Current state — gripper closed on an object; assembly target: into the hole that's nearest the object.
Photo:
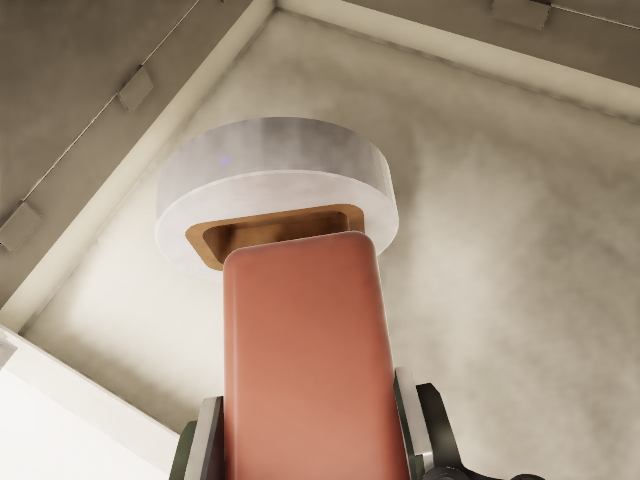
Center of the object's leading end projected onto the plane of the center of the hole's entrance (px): (299, 223)

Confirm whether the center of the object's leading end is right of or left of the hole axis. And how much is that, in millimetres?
Right, 8.3 mm

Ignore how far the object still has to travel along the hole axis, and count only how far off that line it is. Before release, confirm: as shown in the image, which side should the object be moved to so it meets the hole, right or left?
Left
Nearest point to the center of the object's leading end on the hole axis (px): (281, 269)
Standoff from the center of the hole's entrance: 12.7 mm

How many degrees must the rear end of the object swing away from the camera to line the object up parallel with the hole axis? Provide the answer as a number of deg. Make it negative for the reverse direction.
-1

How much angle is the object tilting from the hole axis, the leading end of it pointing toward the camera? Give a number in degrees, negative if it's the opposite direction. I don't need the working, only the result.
1
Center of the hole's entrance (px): (279, 240)
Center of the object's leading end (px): (302, 252)
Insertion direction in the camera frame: [-0.10, -0.88, 0.46]

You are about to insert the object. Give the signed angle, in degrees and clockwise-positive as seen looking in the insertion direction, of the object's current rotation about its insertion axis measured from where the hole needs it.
-3°
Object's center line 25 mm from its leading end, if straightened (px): (307, 315)

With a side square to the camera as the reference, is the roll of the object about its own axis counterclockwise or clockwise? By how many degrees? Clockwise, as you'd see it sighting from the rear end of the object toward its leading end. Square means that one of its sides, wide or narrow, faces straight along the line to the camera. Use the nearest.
Counterclockwise, 9°

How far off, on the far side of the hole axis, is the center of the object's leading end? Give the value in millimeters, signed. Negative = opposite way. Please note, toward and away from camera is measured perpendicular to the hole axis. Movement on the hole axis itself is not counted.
-13.5

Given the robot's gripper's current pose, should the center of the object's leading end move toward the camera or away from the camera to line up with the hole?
Away
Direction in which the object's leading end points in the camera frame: [-0.09, -0.89, 0.45]
